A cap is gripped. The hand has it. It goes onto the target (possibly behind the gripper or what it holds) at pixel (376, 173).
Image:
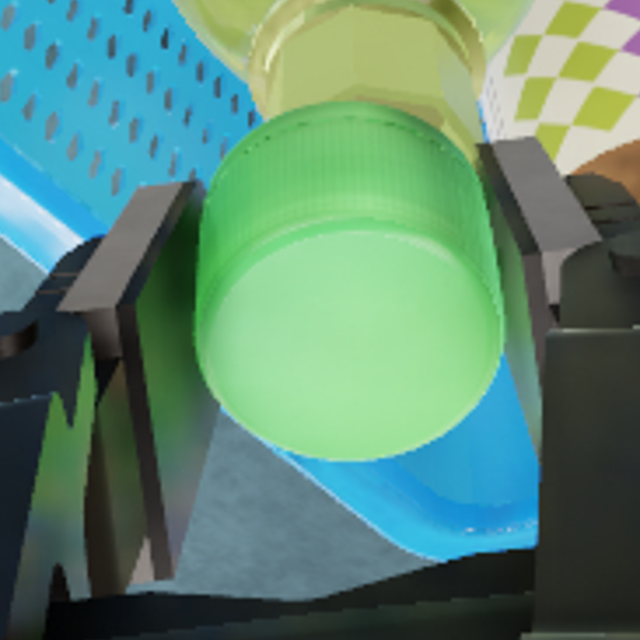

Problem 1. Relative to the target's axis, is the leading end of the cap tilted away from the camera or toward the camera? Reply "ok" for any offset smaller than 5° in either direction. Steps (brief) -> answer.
If it were straight, the cap would be seen about 45° from end-on
It's seen about 37° from end-on
Its back end leans 45 - 37 = 8° toward the camera, so its leading end points away from the camera
So: away
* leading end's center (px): (344, 223)
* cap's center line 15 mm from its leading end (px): (349, 321)
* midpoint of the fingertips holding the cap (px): (349, 272)
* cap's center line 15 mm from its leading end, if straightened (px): (349, 339)
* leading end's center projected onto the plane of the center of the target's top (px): (342, 180)
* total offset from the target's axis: 3.9 mm
